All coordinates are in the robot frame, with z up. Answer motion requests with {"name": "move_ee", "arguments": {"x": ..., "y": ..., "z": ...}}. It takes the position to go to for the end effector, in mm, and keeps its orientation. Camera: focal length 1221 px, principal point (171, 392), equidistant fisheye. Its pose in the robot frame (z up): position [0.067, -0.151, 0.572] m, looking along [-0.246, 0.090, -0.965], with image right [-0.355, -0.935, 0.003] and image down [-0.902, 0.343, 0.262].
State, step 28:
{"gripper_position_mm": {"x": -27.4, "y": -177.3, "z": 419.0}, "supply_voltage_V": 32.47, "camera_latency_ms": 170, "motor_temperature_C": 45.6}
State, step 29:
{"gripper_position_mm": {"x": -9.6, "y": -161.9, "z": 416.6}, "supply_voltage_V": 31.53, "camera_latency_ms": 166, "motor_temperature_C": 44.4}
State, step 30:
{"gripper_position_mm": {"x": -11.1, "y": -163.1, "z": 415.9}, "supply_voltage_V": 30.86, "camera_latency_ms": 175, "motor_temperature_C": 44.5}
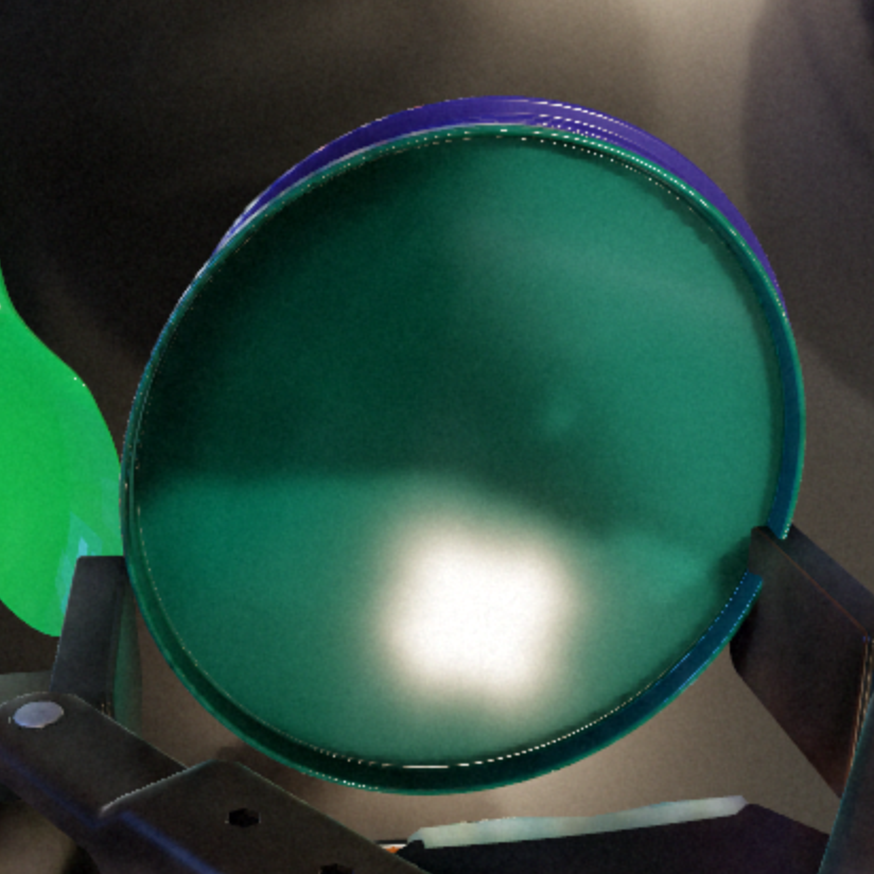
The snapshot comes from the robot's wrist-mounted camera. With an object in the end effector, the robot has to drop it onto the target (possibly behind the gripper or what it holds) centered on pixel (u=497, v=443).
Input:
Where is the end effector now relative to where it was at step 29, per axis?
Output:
{"x": -1.5, "y": -1.2, "z": -0.7}
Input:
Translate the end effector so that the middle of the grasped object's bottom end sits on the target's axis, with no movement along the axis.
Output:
{"name": "move_ee", "arguments": {"x": -9.9, "y": -167.8, "z": 415.9}}
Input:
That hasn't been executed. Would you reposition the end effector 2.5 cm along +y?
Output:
{"name": "move_ee", "arguments": {"x": -11.1, "y": -138.1, "z": 415.9}}
